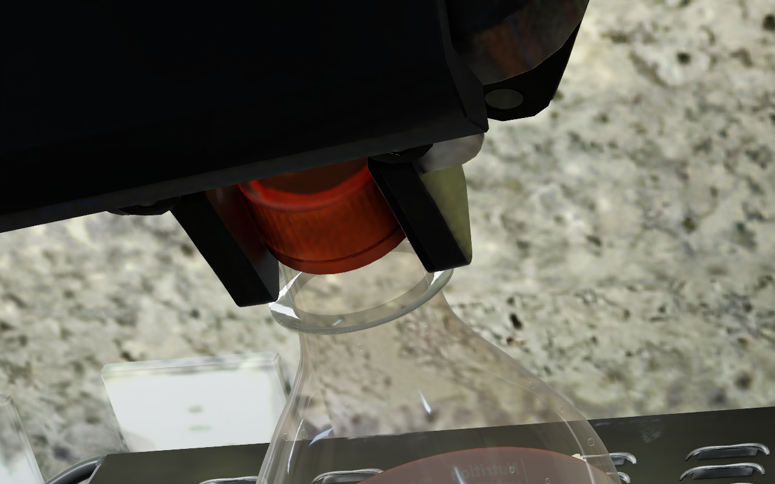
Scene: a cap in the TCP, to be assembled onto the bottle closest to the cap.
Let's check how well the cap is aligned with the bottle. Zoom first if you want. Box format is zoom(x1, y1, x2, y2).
zoom(250, 60, 600, 410)
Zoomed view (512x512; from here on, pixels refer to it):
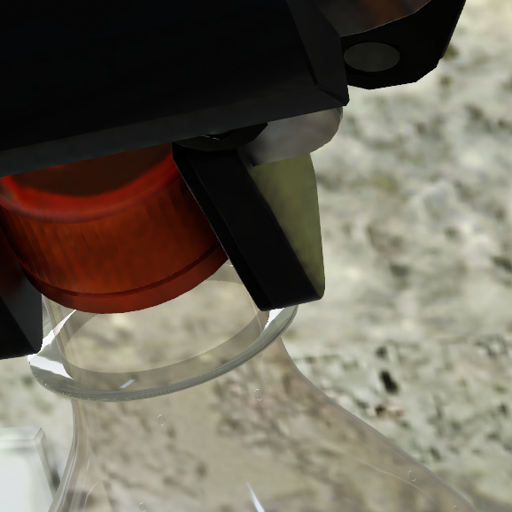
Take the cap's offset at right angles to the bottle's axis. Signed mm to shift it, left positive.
0.7 mm
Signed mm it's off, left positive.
-0.7 mm
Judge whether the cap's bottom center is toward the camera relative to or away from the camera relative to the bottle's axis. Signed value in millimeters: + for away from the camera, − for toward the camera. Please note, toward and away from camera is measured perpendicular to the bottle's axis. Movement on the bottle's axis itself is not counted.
0.4
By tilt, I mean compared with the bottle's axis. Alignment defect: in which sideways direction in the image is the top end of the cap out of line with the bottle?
Left
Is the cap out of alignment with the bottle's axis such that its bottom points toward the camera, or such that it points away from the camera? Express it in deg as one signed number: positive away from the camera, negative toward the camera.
22
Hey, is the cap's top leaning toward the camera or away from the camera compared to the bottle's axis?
toward
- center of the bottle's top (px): [160, 316]
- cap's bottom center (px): [135, 213]
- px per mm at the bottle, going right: 8.5
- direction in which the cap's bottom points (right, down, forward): [0.28, 0.61, 0.74]
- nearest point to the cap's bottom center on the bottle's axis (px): [129, 216]
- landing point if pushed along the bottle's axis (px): [165, 313]
